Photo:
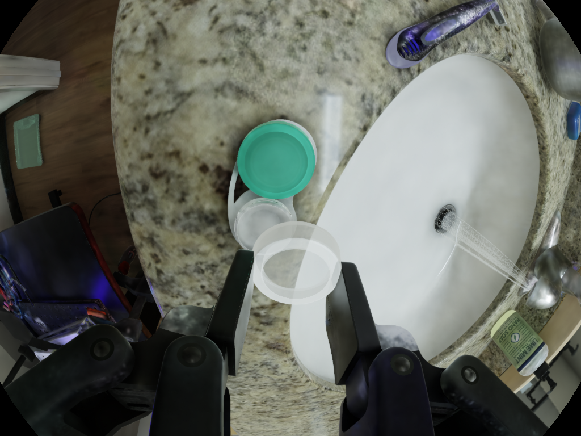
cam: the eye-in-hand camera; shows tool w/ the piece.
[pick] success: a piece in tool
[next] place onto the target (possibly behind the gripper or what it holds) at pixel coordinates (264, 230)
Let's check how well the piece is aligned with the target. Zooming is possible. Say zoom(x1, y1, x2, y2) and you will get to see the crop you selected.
zoom(190, 160, 350, 320)
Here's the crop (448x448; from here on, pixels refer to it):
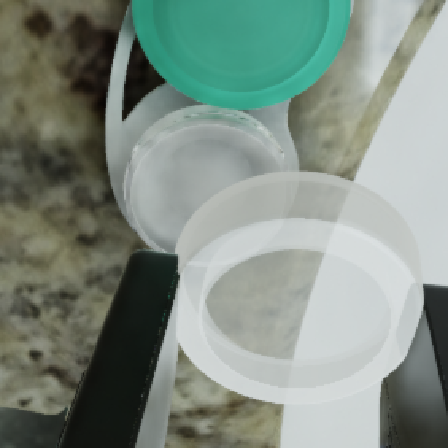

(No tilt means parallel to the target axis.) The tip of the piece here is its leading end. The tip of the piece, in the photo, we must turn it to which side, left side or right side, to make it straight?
left

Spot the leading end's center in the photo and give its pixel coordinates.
[296, 278]

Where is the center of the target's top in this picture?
[208, 197]

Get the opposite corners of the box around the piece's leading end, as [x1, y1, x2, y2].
[173, 169, 419, 364]

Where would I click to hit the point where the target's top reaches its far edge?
[224, 266]

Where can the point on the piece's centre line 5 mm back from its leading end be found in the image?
[296, 304]

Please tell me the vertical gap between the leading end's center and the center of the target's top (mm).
24.5 mm

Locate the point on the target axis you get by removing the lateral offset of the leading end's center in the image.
[217, 287]

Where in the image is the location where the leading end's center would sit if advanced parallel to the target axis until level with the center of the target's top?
[271, 191]
